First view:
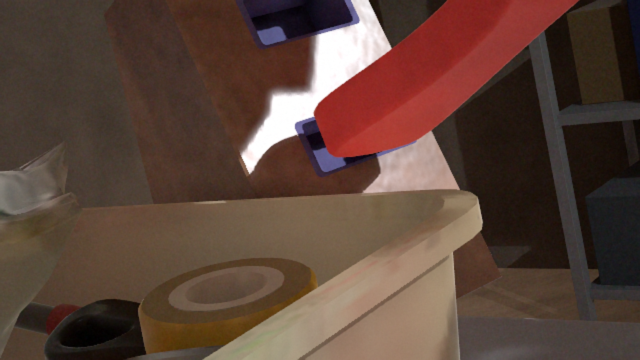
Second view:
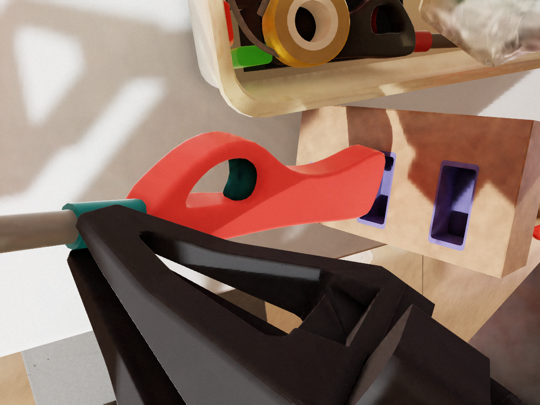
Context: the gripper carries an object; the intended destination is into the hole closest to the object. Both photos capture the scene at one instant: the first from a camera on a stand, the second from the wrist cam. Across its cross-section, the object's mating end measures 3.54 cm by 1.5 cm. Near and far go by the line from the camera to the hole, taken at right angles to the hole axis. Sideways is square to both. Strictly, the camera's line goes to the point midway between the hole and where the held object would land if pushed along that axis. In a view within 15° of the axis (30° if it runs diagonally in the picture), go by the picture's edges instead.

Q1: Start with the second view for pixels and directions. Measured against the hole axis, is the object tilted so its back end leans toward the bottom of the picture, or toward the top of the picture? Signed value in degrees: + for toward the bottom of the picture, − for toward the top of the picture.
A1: 1
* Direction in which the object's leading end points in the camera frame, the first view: [-0.44, 0.40, 0.80]
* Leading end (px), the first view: (358, 133)
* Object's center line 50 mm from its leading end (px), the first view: (446, 50)

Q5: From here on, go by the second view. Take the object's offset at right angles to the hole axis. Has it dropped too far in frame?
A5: No
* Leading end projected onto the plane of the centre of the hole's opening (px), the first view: (348, 140)
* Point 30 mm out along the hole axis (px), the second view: (343, 191)
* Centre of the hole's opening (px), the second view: (375, 188)
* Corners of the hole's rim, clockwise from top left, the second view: (367, 153), (394, 157), (383, 225), (358, 218)
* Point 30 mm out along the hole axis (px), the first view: (411, 94)
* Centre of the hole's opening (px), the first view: (357, 132)
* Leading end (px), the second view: (368, 180)
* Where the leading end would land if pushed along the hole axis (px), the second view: (374, 179)
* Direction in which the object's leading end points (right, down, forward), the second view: [0.63, -0.07, 0.77]
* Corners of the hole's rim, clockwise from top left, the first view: (300, 124), (389, 94), (411, 140), (323, 173)
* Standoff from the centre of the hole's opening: 6.0 mm

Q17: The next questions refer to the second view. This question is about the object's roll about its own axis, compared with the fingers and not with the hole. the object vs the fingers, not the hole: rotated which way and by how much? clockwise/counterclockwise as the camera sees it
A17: counterclockwise, 16°

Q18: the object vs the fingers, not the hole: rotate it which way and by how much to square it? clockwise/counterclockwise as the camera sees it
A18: clockwise, 16°
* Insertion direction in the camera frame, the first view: [-0.49, 0.33, 0.81]

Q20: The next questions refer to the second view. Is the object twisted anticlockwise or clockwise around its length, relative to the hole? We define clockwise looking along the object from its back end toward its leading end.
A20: Clockwise

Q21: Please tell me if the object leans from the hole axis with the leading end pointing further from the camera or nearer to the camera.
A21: Further

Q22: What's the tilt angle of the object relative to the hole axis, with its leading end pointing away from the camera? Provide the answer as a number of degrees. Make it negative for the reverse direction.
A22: 5
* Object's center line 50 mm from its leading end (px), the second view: (316, 183)

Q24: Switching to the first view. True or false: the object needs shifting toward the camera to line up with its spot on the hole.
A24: False

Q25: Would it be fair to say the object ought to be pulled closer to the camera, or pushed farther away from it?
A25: pushed
